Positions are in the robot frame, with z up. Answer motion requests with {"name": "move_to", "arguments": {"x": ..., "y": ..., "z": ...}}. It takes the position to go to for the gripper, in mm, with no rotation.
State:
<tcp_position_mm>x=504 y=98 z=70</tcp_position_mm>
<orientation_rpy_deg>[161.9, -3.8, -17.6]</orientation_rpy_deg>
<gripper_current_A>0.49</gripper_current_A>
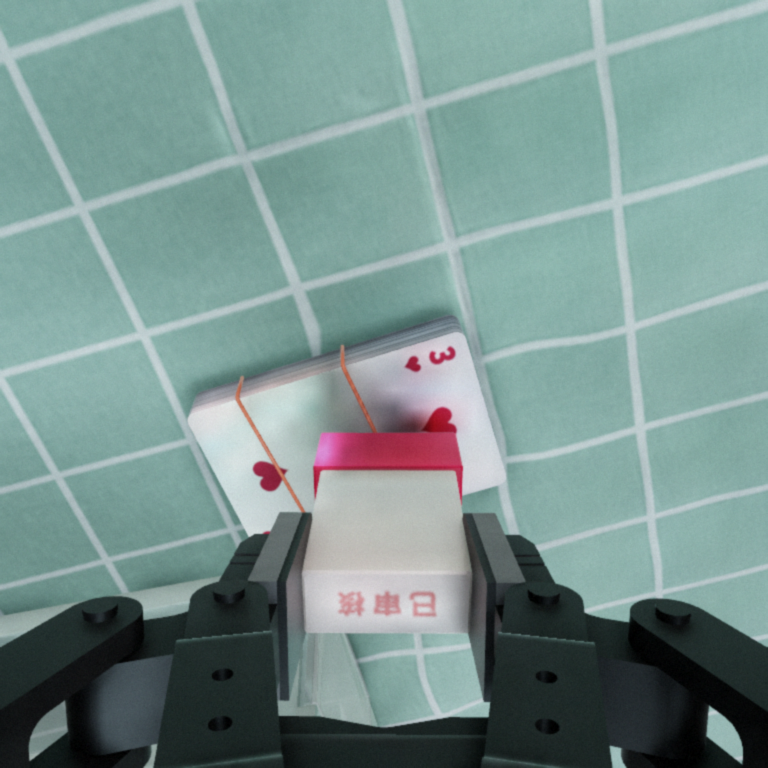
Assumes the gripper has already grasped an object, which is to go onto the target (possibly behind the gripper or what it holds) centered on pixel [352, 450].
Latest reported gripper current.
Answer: 0.49 A
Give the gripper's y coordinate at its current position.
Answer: 98 mm
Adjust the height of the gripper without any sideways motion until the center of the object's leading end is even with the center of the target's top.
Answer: {"name": "move_to", "arguments": {"x": 504, "y": 98, "z": 55}}
